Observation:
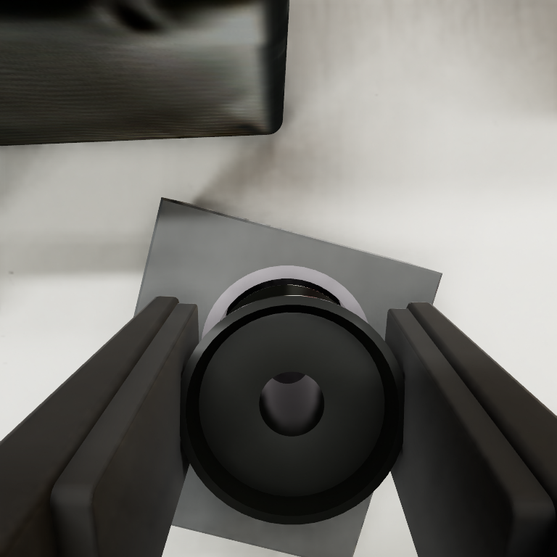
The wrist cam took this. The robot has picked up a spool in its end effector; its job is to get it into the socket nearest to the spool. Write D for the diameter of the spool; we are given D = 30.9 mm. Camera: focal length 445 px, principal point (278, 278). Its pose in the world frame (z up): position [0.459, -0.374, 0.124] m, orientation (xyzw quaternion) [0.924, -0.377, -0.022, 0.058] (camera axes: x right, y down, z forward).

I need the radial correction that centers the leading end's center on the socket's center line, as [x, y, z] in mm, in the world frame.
[0.5, 0.6, 0.0]
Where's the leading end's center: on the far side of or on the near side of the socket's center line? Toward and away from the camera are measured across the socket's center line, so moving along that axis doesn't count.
far side
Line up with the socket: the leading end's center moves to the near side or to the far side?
near side
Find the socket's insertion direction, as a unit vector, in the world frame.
[0.00, 0.00, -1.00]
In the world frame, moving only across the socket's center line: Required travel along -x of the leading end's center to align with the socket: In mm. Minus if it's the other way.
0
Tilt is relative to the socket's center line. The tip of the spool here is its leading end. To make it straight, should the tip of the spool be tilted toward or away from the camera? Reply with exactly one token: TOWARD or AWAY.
TOWARD
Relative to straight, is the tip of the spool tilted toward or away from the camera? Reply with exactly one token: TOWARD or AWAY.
AWAY
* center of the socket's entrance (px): (286, 350)
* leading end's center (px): (287, 358)
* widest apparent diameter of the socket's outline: 146 px
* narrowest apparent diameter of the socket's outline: 141 px
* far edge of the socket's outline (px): (291, 420)
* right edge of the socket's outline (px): (359, 345)
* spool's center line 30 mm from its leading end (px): (291, 401)
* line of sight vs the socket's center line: 16°
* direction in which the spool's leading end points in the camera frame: [0.00, -0.03, 1.00]
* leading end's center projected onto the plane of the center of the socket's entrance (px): (286, 354)
